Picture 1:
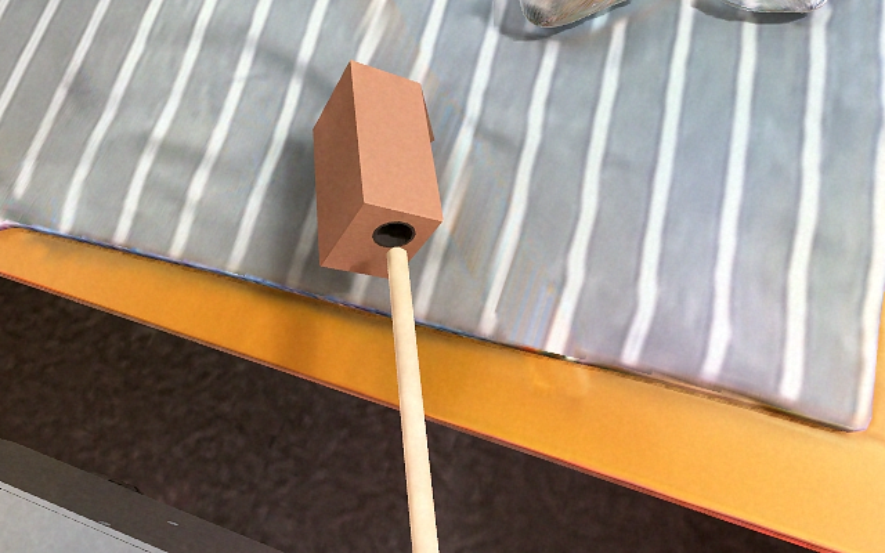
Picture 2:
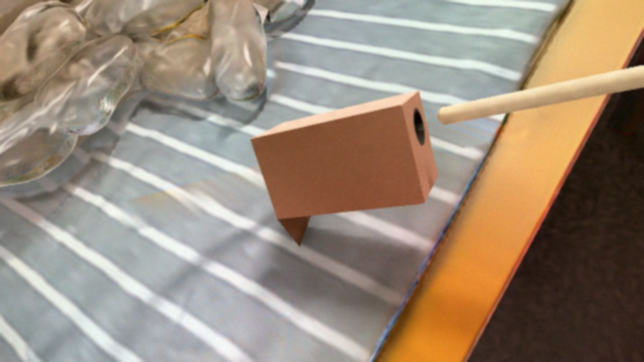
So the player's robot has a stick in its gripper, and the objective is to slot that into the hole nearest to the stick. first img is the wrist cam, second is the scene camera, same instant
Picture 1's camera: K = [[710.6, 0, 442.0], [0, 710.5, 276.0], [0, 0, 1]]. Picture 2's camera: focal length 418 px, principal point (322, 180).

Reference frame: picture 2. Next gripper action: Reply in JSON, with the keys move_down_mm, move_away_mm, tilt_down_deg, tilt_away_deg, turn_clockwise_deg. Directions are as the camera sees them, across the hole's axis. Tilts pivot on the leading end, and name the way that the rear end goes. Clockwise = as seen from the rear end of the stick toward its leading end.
{"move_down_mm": 1.5, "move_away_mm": 1.2, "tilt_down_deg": 0, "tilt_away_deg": 1, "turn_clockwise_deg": 0}
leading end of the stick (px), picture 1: (396, 250)
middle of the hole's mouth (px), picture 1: (394, 234)
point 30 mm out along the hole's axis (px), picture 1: (407, 347)
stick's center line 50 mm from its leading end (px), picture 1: (416, 461)
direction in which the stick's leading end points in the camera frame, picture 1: [-0.11, -0.83, 0.55]
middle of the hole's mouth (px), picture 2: (419, 126)
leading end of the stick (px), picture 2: (438, 117)
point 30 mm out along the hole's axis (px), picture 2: (542, 102)
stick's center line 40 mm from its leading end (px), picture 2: (623, 80)
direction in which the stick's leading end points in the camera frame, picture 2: [-0.86, 0.12, 0.50]
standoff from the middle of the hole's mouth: 5.8 mm
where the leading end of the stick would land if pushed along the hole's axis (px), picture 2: (417, 121)
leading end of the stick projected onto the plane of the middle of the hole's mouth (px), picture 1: (393, 230)
